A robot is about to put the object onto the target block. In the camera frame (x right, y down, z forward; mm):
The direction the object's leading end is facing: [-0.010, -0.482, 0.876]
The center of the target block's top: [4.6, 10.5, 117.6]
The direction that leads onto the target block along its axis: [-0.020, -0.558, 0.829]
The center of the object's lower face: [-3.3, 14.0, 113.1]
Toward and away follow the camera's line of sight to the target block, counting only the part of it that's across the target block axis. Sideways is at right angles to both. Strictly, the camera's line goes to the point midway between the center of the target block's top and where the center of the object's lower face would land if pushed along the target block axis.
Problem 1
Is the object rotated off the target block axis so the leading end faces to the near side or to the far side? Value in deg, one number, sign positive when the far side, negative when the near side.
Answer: 5
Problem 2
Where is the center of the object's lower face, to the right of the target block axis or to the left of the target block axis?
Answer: left
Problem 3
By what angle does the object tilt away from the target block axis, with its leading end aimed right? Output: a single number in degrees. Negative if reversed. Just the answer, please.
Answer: 0
